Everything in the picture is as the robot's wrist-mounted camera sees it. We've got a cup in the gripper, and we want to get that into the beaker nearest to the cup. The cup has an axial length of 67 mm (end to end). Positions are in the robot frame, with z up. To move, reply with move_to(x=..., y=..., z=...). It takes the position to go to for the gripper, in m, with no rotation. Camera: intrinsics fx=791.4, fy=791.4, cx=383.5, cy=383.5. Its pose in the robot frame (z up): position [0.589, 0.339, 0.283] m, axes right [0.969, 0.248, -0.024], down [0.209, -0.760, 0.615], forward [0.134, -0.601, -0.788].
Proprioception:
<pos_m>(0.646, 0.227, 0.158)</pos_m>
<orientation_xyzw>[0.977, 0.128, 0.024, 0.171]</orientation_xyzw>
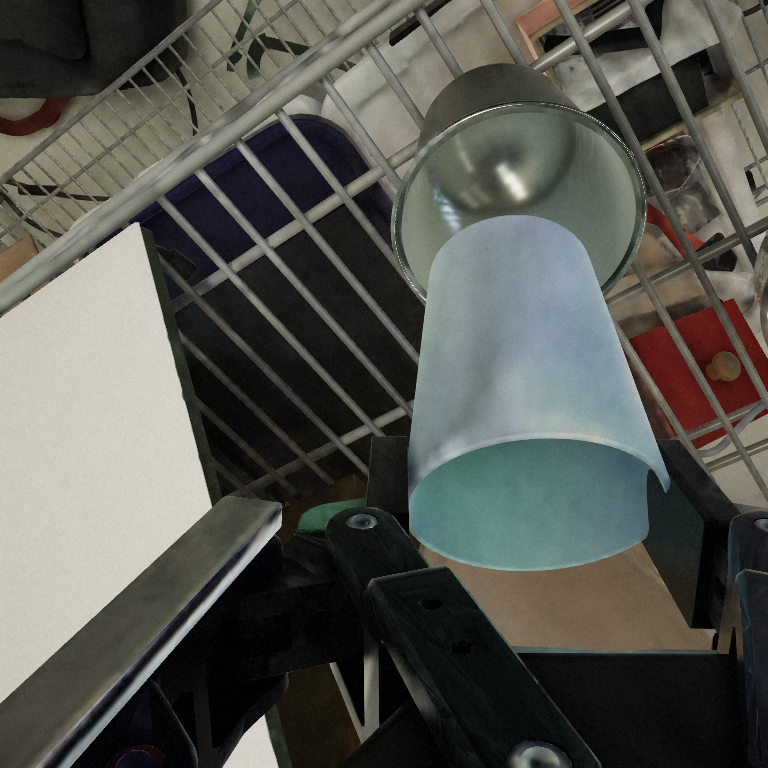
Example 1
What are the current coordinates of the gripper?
(0.646, 0.227, 0.158)
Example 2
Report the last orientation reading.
[0.977, 0.128, 0.024, 0.171]
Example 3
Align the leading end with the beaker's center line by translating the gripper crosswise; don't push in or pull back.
move_to(x=0.655, y=0.222, z=0.158)
